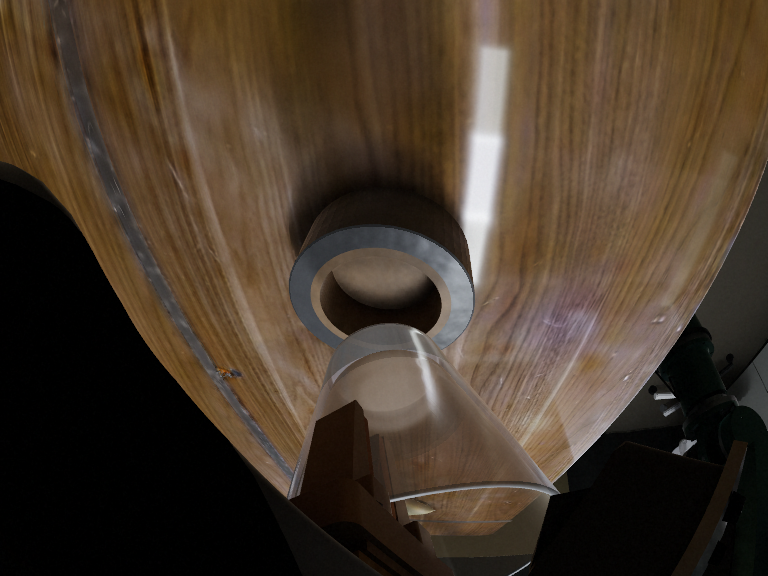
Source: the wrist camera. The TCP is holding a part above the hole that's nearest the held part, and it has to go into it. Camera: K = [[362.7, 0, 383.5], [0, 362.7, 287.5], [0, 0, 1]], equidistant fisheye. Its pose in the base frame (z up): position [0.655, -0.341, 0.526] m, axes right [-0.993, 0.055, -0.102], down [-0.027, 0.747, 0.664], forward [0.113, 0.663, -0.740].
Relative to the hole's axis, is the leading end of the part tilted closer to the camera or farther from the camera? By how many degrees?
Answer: farther, 20°

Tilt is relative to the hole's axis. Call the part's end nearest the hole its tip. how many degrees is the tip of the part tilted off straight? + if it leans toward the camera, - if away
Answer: -20°

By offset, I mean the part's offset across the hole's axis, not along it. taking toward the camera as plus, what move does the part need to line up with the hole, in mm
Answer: +6.8 mm

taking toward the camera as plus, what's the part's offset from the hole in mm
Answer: -6.8 mm

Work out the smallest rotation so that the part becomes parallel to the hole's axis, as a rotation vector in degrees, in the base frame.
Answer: [-18, 13, 0]

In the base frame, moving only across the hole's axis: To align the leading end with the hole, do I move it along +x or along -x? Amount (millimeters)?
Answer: +x, 6.9 mm

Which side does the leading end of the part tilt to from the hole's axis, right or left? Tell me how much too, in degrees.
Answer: left, 10°

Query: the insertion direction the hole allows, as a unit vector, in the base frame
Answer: [0.00, 0.00, -1.00]

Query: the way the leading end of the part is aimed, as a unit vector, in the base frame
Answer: [0.22, 0.30, -0.93]
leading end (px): [385, 371]
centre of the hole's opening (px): [379, 305]
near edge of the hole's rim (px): [385, 257]
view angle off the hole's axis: 45°
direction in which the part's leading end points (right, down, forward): [-0.11, -0.40, 0.91]
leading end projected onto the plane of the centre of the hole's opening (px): [392, 315]
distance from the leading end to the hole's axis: 10.4 mm
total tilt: 22°
